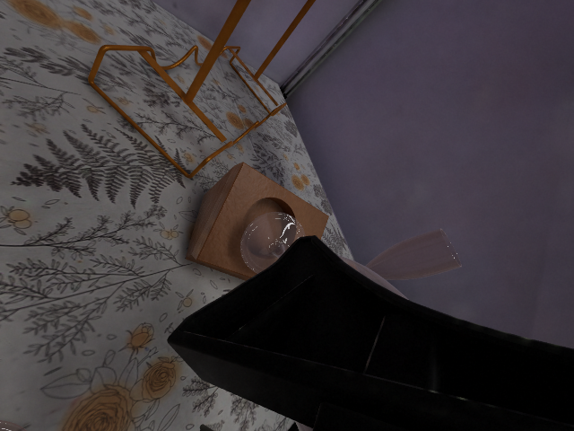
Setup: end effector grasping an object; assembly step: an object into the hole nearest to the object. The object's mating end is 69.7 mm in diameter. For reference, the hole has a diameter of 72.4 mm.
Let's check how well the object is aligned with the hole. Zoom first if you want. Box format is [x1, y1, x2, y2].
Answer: [170, 160, 340, 330]
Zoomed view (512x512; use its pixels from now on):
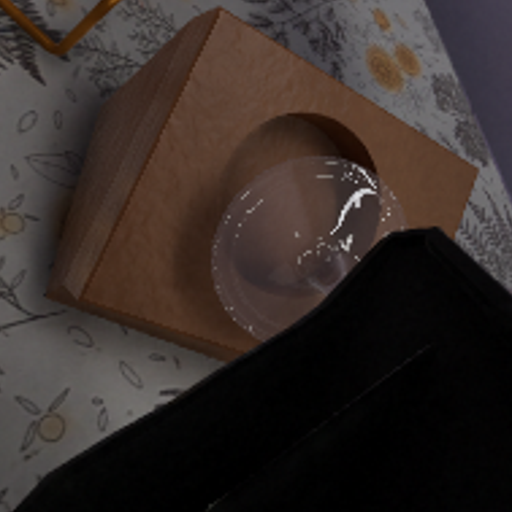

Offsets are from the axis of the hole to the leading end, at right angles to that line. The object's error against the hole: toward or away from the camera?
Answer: Toward

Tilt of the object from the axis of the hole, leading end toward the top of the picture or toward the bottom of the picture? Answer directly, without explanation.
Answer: Up

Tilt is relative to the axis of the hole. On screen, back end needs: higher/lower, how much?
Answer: Higher, 14°

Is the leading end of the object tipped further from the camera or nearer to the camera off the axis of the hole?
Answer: Further

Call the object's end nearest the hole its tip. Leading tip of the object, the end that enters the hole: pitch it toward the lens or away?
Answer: Toward the lens

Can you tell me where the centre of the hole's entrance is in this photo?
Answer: (304, 205)

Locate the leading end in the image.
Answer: (313, 253)

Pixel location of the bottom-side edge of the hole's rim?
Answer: (282, 297)

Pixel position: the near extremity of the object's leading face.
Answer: (216, 227)

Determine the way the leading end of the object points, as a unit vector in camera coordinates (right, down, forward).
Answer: [-0.29, -0.21, 0.93]

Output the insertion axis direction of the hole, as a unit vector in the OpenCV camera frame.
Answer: [-0.54, -0.03, 0.84]

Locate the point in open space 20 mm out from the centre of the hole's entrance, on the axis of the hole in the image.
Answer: (330, 209)

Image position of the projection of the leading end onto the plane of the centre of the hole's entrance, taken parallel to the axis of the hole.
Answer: (279, 243)
